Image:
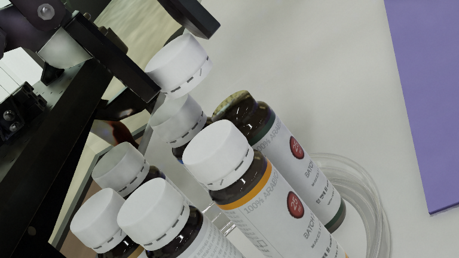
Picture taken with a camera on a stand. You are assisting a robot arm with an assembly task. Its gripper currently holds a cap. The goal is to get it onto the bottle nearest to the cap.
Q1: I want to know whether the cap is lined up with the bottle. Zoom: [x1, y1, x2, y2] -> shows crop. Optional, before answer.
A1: [130, 30, 310, 210]
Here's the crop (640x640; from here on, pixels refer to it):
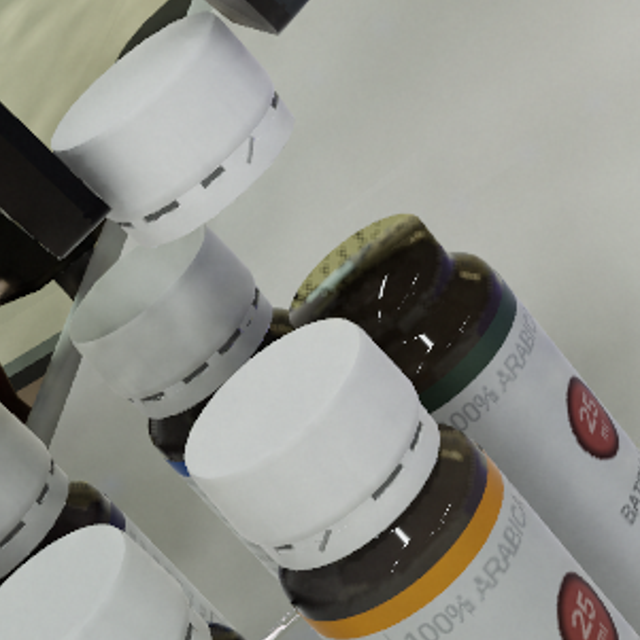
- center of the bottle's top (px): (354, 270)
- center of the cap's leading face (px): (215, 178)
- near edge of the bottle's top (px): (376, 295)
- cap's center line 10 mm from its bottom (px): (152, 105)
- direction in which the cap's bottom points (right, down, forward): [0.60, 0.71, 0.38]
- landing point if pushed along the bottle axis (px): (336, 321)
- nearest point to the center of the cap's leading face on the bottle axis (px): (238, 130)

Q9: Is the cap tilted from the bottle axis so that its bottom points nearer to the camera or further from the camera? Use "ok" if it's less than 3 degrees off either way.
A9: ok

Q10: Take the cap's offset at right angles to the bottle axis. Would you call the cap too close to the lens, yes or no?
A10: Yes
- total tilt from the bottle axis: 1 degree
